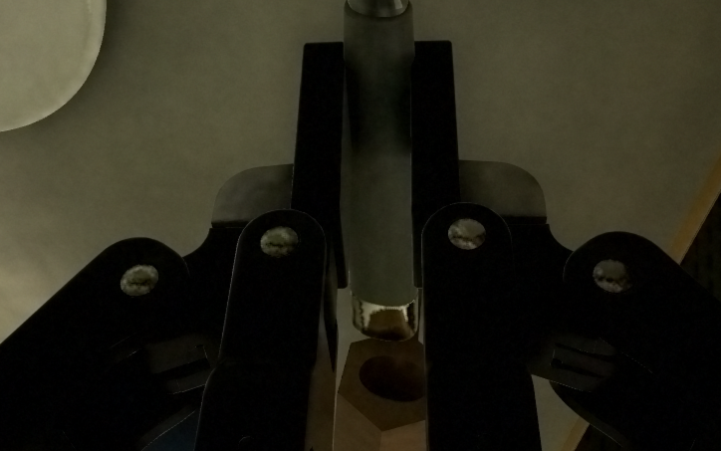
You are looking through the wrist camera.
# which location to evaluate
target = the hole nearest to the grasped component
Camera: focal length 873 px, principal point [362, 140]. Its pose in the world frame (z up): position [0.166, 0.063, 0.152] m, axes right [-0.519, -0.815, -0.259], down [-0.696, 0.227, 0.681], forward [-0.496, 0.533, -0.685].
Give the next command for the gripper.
Swing the grasped component's tail end 4° right and 3° away from the camera, pivoting on its leading end. Move the grasped component 4.1 mm right and 8.4 mm towards the camera. Then guide it straight in.

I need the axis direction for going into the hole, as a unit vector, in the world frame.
[-0.81, 0.58, 0.00]

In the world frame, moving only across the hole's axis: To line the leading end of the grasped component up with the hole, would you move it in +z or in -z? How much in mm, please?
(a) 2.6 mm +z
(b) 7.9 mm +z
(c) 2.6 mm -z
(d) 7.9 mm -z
b

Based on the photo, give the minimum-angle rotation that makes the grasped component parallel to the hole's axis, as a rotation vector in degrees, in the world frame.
[2, 3, -4]

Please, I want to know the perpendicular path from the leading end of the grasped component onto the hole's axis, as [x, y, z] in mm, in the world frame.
[-2.9, -4.1, 7.9]
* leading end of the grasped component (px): [384, 325]
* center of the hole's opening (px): [393, 378]
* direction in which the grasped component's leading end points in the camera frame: [0.03, 0.67, 0.74]
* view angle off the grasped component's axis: 30°
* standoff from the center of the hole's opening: 9.3 mm
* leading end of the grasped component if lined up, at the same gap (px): [397, 358]
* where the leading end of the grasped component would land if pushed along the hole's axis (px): [381, 345]
